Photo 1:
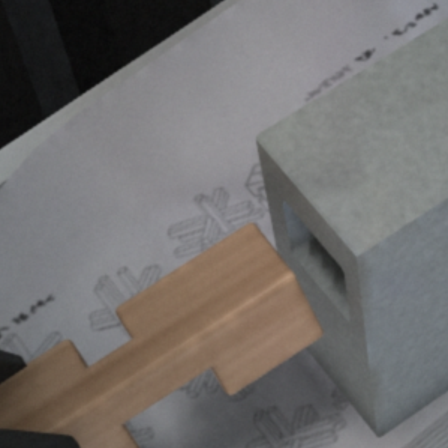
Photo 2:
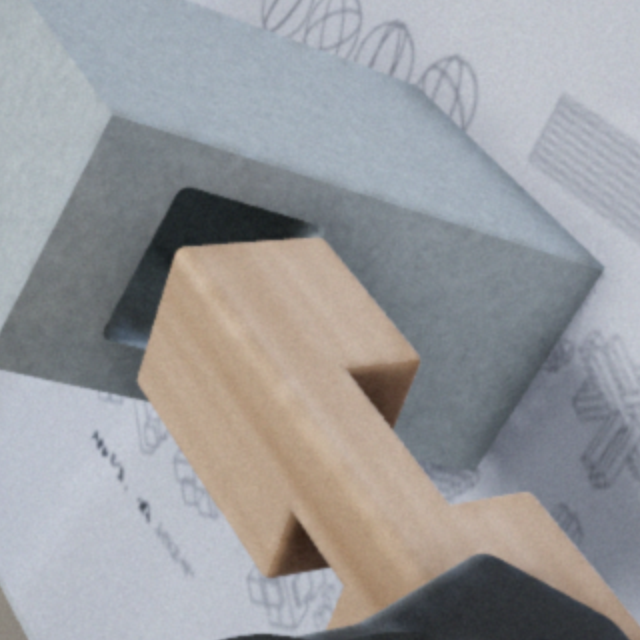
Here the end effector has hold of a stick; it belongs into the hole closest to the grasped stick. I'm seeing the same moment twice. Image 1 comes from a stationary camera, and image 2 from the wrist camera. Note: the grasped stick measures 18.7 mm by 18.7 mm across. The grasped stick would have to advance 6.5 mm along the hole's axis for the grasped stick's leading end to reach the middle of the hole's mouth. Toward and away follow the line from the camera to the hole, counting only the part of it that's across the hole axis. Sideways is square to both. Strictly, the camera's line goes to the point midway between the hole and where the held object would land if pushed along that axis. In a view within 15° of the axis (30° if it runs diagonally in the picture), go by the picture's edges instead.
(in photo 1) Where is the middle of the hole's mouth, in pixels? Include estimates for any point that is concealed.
(316, 261)

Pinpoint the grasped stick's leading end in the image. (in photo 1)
(289, 277)

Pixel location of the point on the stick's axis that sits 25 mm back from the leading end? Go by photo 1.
(176, 349)

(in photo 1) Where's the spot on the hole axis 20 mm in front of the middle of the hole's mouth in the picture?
(229, 317)

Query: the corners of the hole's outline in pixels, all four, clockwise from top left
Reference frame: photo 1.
(281, 197), (343, 270), (350, 324), (291, 253)

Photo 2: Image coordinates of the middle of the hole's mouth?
(214, 282)

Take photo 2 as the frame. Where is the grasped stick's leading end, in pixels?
(227, 307)

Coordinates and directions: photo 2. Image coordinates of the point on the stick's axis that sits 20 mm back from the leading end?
(316, 428)

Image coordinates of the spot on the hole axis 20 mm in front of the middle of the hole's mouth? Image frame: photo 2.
(288, 385)

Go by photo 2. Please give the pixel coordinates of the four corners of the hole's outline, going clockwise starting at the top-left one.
(181, 184), (328, 228), (244, 372), (98, 338)

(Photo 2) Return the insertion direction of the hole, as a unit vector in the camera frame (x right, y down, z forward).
[-0.39, -0.52, 0.76]

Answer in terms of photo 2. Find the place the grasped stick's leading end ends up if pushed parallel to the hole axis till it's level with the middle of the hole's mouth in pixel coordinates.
(205, 275)

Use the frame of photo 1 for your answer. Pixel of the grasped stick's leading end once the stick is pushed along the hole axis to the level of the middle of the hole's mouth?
(317, 259)

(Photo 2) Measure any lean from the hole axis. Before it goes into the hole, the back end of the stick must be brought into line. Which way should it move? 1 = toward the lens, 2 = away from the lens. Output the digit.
1

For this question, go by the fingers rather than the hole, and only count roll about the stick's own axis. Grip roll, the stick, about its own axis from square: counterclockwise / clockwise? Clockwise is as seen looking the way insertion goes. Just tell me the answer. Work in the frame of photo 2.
counterclockwise

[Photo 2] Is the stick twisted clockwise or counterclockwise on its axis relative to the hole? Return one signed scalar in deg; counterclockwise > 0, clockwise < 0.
+16.0

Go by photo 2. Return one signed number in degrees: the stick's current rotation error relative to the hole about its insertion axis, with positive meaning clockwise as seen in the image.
-16.0

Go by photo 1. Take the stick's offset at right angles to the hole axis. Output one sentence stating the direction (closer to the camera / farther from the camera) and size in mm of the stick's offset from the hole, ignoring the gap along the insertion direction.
The stick is 2 mm closer to the camera.

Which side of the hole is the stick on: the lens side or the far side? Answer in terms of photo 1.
the lens side

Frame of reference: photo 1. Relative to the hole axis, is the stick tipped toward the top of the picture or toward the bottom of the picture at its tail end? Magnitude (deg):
0.0°

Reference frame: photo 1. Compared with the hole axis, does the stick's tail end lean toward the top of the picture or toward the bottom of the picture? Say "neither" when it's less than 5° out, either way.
neither
